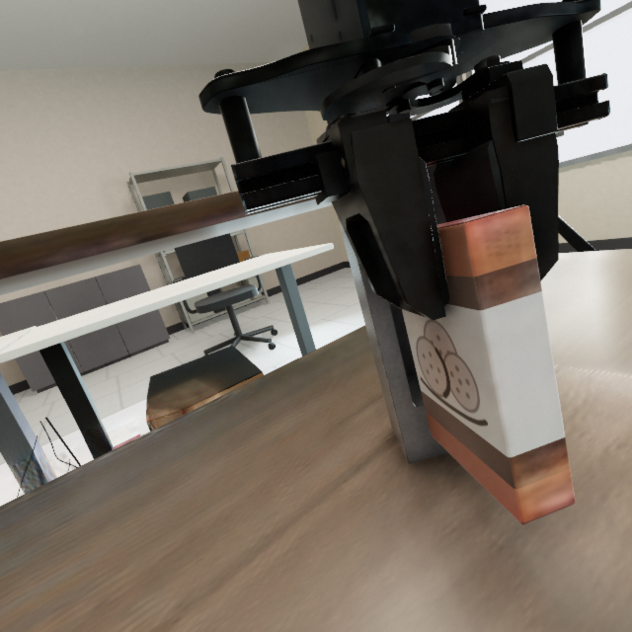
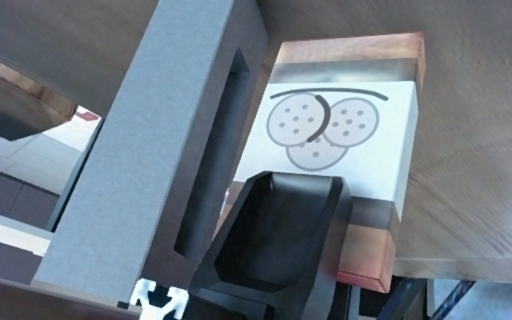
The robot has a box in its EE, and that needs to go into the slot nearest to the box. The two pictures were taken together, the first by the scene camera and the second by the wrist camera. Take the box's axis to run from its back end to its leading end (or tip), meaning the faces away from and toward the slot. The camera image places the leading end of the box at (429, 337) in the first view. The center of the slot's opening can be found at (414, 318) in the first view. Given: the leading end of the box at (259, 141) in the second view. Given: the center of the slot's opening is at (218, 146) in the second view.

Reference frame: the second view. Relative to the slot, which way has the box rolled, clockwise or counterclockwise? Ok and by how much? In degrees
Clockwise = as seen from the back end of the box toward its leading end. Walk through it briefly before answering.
Across its leading end, its midline runs from (222, 249) to (289, 54)
Matched to the slot, that would run from (223, 250) to (289, 53)
So it's rolled about 1° clockwise
=> 1° clockwise

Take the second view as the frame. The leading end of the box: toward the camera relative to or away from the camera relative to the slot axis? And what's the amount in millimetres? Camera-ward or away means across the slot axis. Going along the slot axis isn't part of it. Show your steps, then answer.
The second view: leading end at (259, 141), slot at (218, 146)
The first view: leading end at (429, 337), slot at (414, 318)
Let g be the gap along the axis, d the offset away from the second view's camera, and s the offset downward in the second view
s ≈ -2.9 mm
In the second view it looks 13.7 mm out along the axis: 0.9 g + 0.43 d + 0.01 s = 13.7
In the first view it looks 1.9 mm across the axis (down is positive): 0.99 d - 0.13 s = 1.9
Solving: g = 14.5 mm, d = 1.5 mm
=> 1.5 mm away

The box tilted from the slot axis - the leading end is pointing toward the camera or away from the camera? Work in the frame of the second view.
away

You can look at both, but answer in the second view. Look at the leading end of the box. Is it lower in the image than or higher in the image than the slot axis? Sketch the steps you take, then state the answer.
Leading end at (259, 141), slot at (218, 146)
Gap along the axis ≈ 14.4 mm
Pushed straight in, it lands at (220, 138)
Its miss has a component of 8.5 px up in the image
Scale that way ≈ 2.9 px/mm
Offset = 8.5 / 2.9 = 2.9 mm
=> higher
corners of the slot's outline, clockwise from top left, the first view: (371, 228), (415, 215), (452, 397), (413, 408)
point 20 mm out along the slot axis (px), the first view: (433, 333)
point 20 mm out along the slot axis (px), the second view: (273, 151)
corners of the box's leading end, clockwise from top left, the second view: (282, 39), (296, 68), (234, 257), (209, 241)
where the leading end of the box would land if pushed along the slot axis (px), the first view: (416, 326)

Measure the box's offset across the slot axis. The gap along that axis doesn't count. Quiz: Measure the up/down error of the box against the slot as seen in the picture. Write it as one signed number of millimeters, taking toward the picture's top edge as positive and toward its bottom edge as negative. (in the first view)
-3.2 mm

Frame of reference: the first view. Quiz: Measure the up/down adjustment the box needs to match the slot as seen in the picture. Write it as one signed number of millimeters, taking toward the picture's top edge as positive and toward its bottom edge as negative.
+3.2 mm
